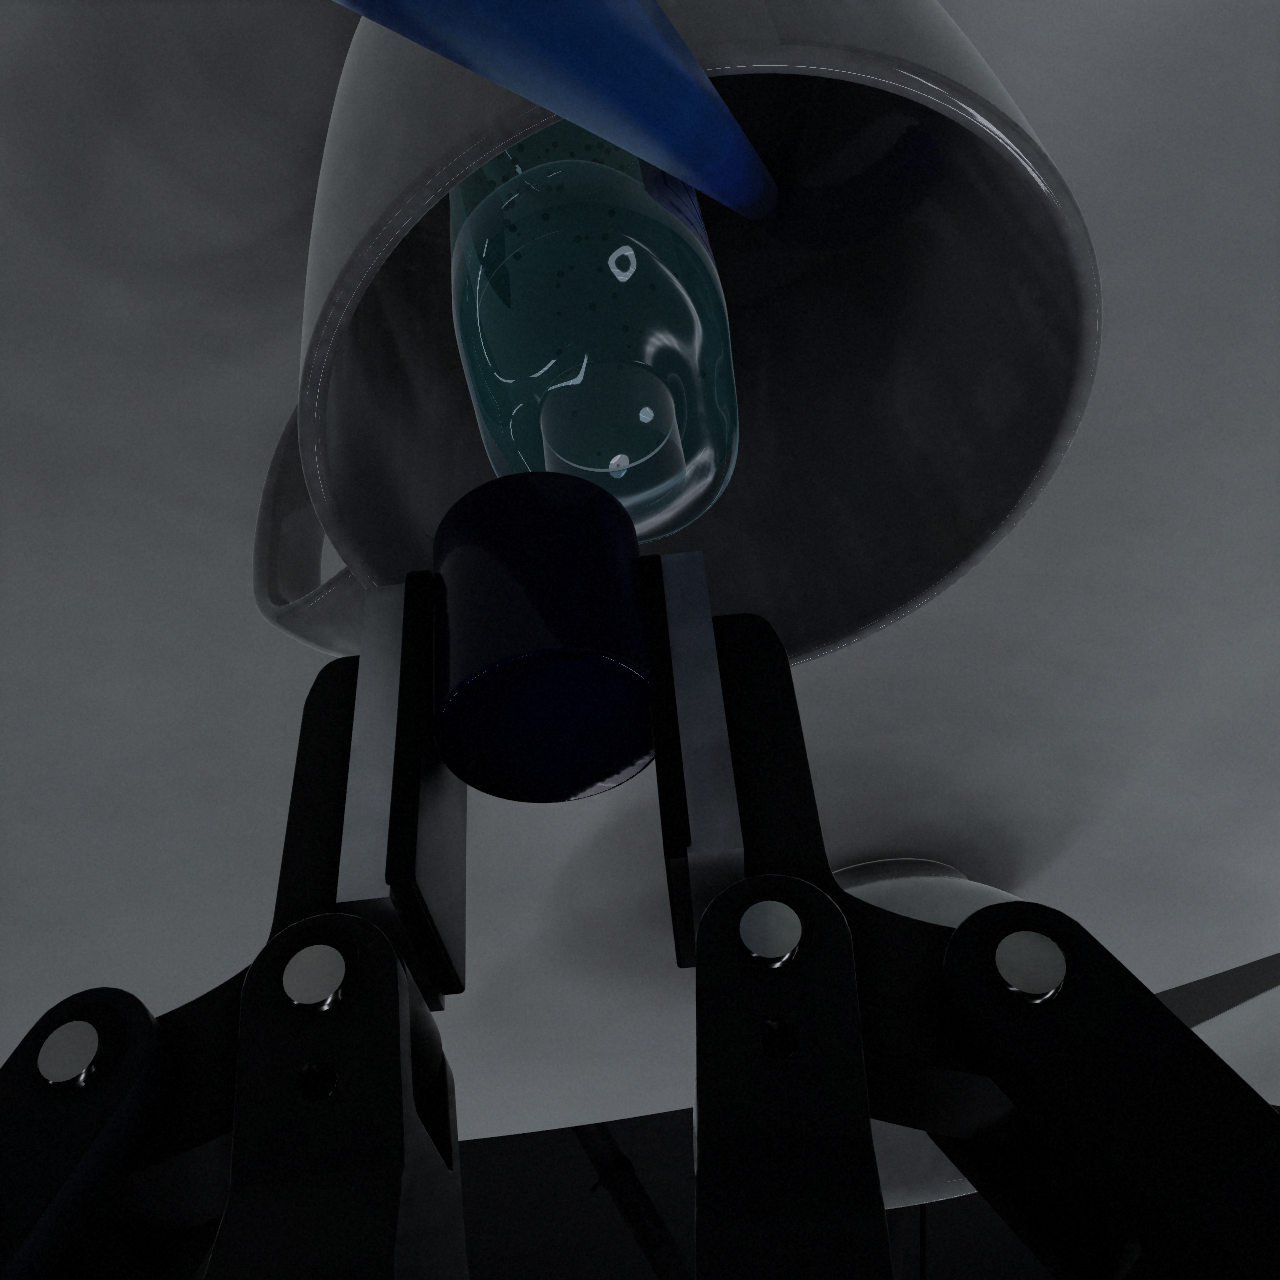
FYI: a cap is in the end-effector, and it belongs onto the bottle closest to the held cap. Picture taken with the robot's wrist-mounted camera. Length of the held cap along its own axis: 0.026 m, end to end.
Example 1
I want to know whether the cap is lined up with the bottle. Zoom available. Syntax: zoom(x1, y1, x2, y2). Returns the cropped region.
zoom(200, 190, 950, 940)
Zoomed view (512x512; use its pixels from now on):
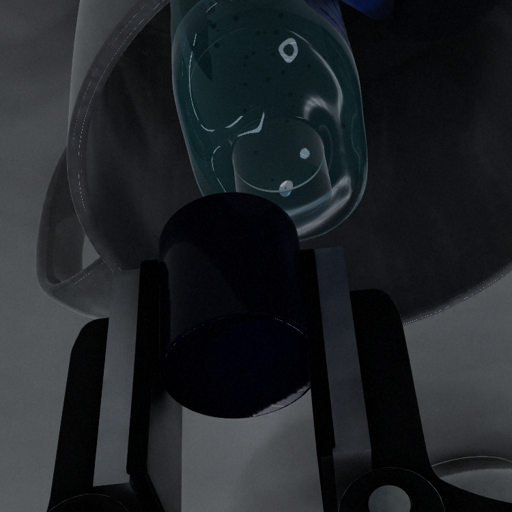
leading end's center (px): (229, 245)
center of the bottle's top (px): (277, 155)
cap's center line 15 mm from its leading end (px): (236, 313)
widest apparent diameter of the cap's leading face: 139 px
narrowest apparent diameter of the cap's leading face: 103 px
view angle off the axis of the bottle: 40°
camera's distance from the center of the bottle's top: 14.2 cm
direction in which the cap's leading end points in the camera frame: [-0.13, -0.72, 0.68]
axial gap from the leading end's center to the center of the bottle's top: 12.4 mm
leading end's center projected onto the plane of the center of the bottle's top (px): (224, 194)

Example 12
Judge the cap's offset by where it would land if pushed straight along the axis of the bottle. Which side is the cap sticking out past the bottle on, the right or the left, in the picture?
left

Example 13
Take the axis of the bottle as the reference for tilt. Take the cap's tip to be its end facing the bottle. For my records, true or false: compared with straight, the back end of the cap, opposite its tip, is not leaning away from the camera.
True

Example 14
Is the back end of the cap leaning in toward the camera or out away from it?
toward

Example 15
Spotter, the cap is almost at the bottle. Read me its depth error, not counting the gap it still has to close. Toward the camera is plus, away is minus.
-6.9 mm

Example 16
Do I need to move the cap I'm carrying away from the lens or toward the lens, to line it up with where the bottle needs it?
I need to move it toward the lens.
